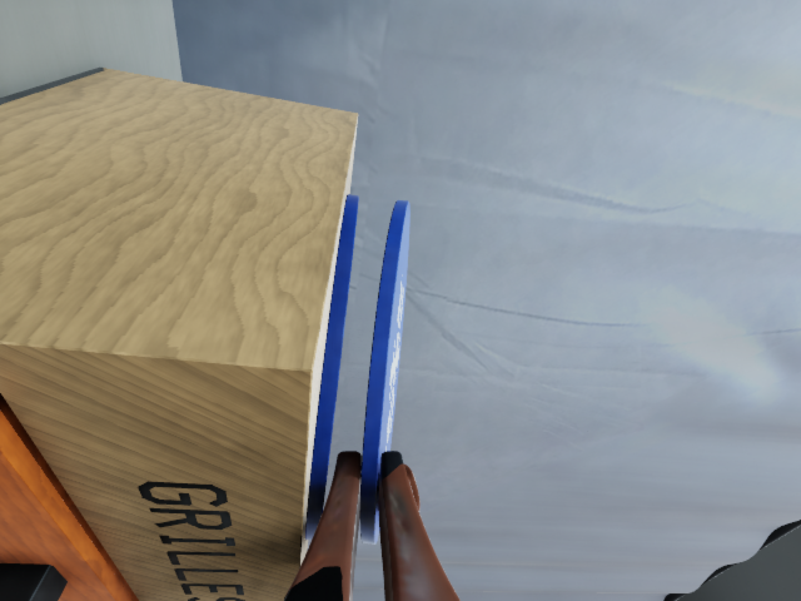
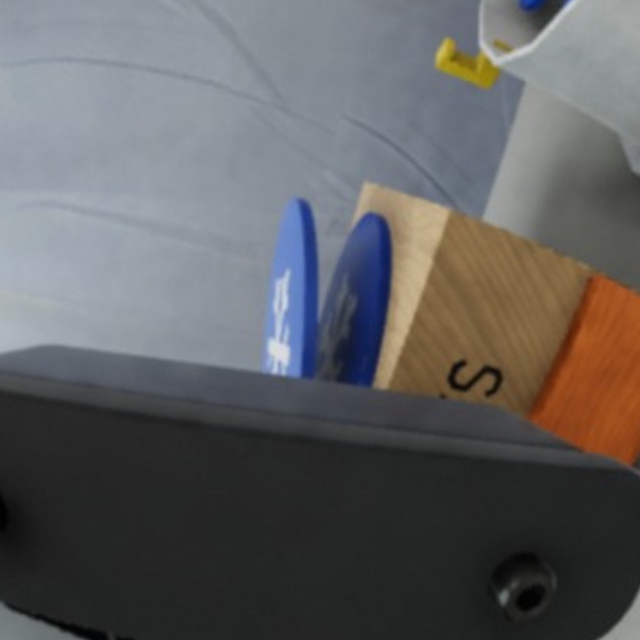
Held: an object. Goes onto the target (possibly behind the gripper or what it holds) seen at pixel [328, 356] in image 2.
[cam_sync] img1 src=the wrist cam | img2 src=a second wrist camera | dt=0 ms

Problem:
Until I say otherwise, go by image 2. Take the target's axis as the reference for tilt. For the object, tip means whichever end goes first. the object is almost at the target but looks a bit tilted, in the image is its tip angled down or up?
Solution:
its tip is angled up.
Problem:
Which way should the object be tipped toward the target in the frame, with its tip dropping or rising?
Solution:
dropping
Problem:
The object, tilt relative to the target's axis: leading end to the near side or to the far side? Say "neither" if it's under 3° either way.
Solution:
Far side
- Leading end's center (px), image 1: x=385, y=361
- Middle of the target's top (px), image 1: x=339, y=357
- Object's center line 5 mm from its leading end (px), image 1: x=395, y=362
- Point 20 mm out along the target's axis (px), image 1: x=381, y=361
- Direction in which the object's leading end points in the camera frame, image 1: [-1.00, -0.09, 0.04]
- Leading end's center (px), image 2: x=286, y=350
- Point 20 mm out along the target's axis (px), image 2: x=290, y=347
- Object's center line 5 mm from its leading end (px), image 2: x=276, y=349
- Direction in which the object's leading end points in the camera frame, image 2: [0.98, 0.05, 0.18]
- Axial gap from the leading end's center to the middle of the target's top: 21 mm
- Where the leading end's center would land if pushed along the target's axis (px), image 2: x=328, y=360
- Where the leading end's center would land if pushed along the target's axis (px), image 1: x=340, y=356
